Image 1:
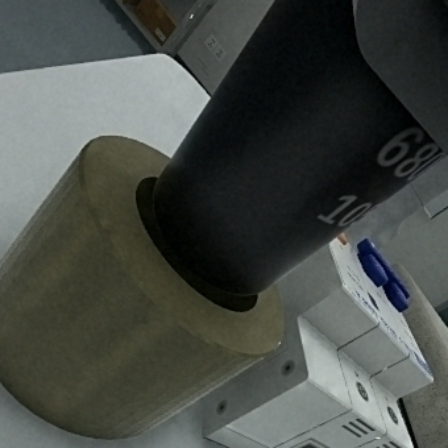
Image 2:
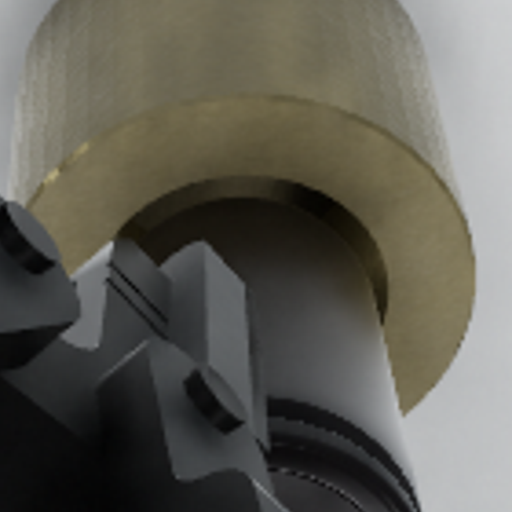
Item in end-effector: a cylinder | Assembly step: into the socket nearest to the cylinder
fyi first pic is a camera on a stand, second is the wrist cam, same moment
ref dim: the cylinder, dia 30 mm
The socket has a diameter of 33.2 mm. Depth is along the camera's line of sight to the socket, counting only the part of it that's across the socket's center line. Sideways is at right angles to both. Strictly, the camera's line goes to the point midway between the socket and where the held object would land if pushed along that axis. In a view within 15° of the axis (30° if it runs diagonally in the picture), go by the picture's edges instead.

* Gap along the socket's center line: 4.3 mm
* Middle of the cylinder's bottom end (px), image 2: (240, 322)

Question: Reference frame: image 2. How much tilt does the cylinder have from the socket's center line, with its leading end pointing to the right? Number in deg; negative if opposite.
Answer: 1
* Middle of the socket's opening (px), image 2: (241, 299)
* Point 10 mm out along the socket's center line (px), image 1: (239, 213)
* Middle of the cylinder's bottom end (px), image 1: (219, 232)
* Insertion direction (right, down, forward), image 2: [-0.08, -0.52, 0.85]
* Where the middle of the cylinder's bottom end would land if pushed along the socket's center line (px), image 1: (205, 245)

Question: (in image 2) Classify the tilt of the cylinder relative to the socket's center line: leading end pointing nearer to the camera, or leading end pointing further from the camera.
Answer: Further

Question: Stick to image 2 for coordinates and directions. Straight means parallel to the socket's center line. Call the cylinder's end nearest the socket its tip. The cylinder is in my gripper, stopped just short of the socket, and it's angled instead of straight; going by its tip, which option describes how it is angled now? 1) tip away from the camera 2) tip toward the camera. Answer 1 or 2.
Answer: 1
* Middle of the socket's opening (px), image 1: (204, 244)

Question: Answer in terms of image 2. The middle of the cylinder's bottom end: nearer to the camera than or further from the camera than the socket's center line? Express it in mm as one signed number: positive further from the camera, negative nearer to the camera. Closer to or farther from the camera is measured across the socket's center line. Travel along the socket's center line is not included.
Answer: -0.1
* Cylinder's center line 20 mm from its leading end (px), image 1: (285, 163)
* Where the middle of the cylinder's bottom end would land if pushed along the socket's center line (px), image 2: (238, 298)

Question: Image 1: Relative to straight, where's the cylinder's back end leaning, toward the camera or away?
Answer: It's leaning toward the camera.
